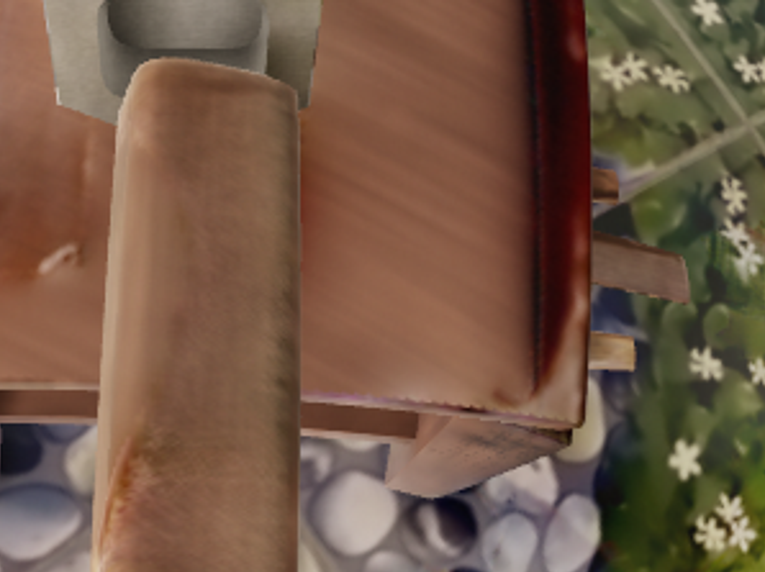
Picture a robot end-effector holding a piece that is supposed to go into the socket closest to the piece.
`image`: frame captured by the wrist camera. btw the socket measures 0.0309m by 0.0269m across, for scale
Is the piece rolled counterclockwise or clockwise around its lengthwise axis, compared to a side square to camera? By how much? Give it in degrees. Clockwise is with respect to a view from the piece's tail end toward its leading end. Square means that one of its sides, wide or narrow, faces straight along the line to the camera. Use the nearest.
Clockwise, 16°
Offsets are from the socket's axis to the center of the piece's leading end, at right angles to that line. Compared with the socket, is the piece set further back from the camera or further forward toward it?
Further back
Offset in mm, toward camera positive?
-6.0 mm
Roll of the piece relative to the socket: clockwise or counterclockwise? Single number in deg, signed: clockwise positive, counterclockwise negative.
16
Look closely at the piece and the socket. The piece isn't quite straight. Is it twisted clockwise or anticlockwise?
clockwise
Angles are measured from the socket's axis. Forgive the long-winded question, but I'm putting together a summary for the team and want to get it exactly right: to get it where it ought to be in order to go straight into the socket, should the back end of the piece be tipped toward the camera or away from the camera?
Toward
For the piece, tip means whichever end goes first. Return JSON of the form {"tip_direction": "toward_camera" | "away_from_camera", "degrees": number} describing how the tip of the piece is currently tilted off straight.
{"tip_direction": "toward_camera", "degrees": 13}
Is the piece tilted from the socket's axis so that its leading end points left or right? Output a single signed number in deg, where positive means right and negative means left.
0
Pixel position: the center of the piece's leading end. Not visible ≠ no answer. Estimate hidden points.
x=205, y=97
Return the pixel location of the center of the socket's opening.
x=182, y=48
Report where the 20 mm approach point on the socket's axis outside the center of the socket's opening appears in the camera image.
x=180, y=109
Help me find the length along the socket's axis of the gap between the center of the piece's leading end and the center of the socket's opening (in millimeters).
8.4 mm
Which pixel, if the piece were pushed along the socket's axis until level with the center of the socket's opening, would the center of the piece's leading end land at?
x=206, y=72
